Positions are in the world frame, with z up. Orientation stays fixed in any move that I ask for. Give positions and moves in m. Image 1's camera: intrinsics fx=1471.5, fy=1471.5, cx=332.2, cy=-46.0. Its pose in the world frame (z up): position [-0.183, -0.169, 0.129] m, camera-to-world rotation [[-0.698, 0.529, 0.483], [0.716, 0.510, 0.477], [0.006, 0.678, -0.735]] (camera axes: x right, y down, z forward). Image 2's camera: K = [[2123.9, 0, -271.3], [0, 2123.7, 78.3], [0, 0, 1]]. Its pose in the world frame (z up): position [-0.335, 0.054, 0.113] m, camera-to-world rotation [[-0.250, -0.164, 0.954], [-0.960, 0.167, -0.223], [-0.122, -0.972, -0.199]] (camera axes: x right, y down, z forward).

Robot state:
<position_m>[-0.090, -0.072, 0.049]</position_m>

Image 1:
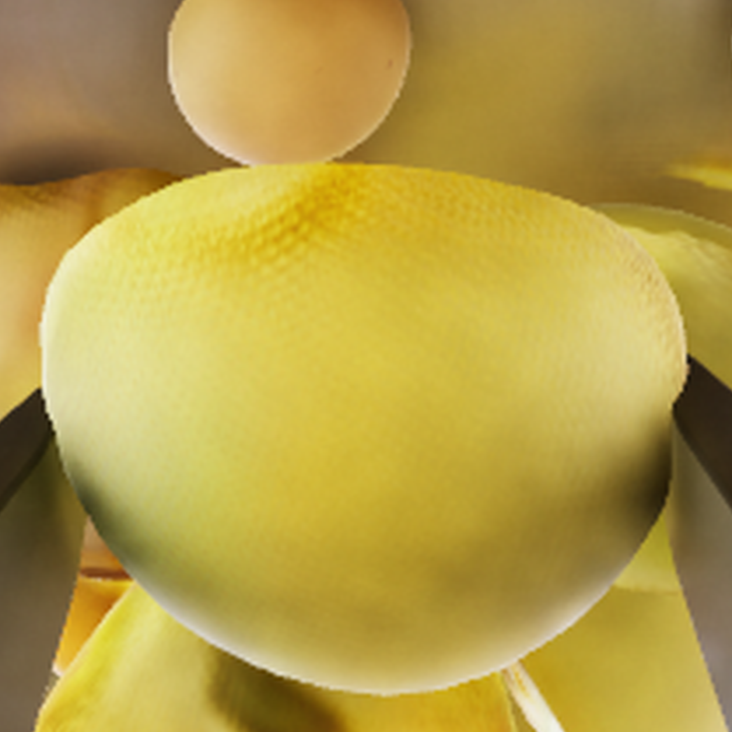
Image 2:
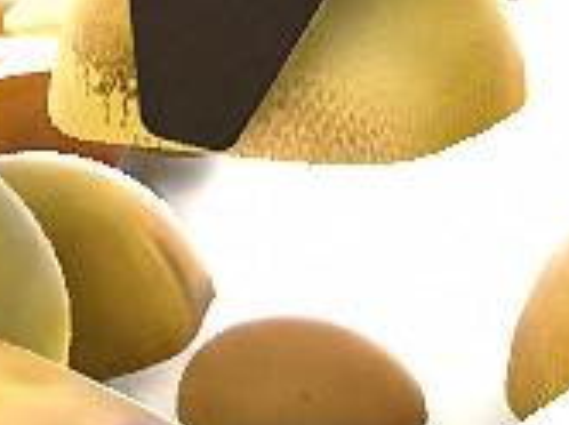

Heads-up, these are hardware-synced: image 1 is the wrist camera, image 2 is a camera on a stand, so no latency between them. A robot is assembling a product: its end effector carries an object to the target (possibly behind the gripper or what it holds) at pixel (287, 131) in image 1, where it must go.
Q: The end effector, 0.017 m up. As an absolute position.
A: [-0.090, -0.072, 0.066]
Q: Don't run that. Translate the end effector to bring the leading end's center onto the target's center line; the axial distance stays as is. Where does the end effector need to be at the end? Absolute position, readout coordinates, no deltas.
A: [-0.082, -0.076, 0.049]
